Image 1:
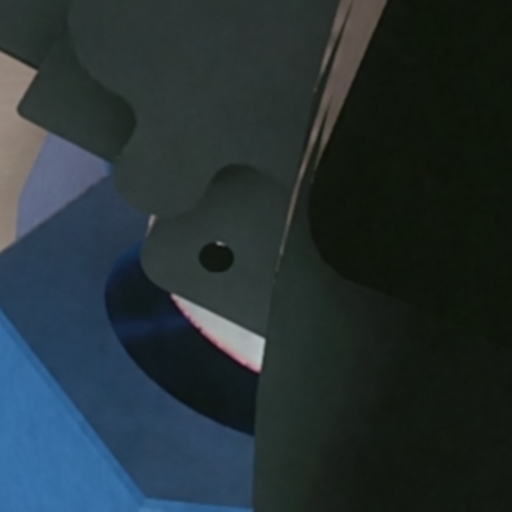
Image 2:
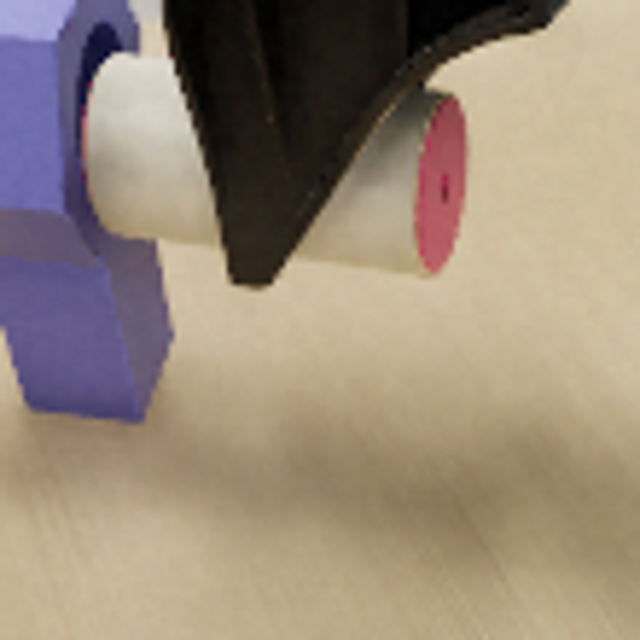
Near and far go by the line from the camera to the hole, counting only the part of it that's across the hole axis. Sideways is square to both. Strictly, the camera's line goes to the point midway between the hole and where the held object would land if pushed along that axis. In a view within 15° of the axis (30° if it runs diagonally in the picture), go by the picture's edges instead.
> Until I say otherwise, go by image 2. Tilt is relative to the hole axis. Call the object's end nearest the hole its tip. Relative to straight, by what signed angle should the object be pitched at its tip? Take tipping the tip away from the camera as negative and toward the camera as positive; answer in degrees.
+6.1°
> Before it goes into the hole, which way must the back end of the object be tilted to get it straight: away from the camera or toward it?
The back end must be tilted 6.1° away from the camera.
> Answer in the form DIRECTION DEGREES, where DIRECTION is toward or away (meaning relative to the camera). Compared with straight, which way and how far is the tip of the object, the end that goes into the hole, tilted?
away 6.1
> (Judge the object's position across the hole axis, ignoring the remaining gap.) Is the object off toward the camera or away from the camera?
away from the camera
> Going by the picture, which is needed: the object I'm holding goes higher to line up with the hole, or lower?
higher
